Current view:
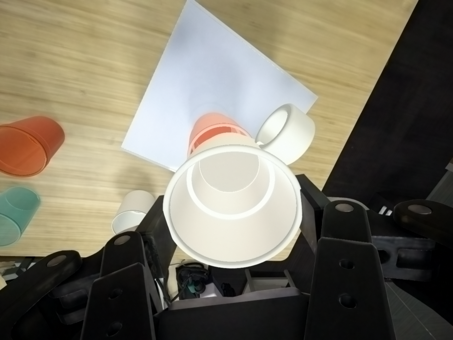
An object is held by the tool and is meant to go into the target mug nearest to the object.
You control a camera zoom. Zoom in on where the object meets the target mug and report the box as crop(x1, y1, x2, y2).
crop(100, 70, 350, 320)
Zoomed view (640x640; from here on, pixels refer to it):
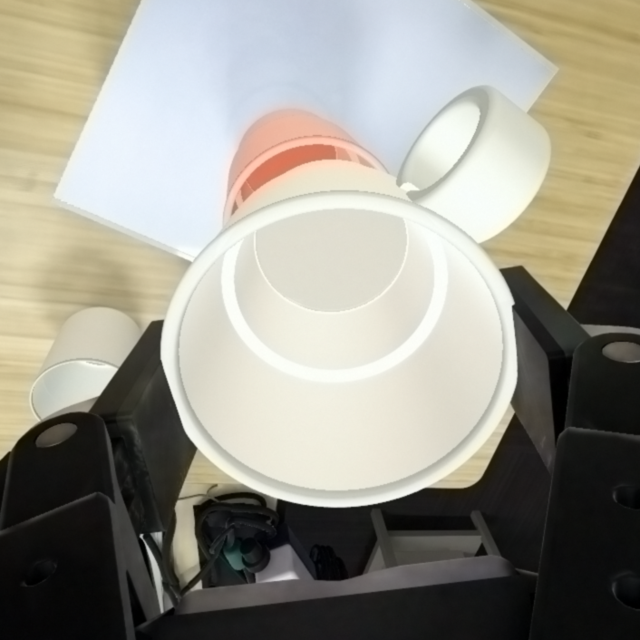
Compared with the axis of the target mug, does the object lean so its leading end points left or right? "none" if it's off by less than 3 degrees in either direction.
Right
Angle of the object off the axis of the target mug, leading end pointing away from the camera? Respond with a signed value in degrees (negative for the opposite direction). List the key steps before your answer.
If it were straight, the object would be seen about 30° from end-on
It's seen about 19° from end-on
Its tail end leans 30 - 19 = 11° towards the camera, so its leading end points away from the camera
Final answer: 11
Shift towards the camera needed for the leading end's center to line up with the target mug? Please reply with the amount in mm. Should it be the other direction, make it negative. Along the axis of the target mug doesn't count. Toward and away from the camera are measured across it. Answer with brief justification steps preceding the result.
Leading end at (331, 241), target mug at (314, 224)
Gap along the axis ≈ 37.1 mm
Pushed straight in, it lands at (310, 190)
Its miss has a component of 32.9 px towards the camera
Scale that way ≈ 2.64 px/mm
Offset = 32.9 / 2.64 = 12.5 mm
Final answer: -12.5
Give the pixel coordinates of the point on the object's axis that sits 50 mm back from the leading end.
(338, 324)
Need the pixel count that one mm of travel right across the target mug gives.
2.9
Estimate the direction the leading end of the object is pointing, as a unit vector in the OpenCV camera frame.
[-0.02, -0.36, 0.93]
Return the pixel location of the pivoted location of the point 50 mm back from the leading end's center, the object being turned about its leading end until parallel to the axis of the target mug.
(377, 352)
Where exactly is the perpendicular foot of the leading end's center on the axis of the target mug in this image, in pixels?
(334, 279)
